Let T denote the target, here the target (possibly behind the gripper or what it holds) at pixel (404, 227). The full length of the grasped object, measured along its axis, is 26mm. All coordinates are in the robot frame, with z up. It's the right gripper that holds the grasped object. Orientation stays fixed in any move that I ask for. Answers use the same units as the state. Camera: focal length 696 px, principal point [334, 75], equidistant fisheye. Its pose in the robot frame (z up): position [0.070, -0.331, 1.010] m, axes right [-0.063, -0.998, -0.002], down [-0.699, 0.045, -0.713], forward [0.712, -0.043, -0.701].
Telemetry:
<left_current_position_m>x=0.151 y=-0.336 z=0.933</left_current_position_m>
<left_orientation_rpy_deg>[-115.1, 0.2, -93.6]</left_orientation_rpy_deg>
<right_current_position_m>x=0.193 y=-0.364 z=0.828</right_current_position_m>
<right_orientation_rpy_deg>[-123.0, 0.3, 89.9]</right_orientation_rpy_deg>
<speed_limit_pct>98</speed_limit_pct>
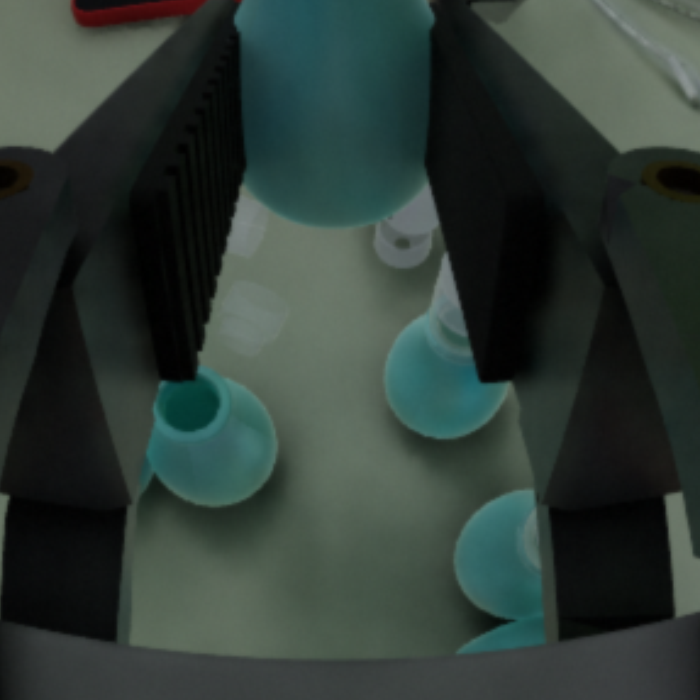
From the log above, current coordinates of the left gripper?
x=0.151 y=-0.336 z=0.933
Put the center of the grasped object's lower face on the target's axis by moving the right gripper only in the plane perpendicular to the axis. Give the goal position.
x=0.194 y=-0.362 z=0.828
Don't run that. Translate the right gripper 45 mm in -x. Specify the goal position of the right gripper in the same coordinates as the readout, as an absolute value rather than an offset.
x=0.148 y=-0.364 z=0.828
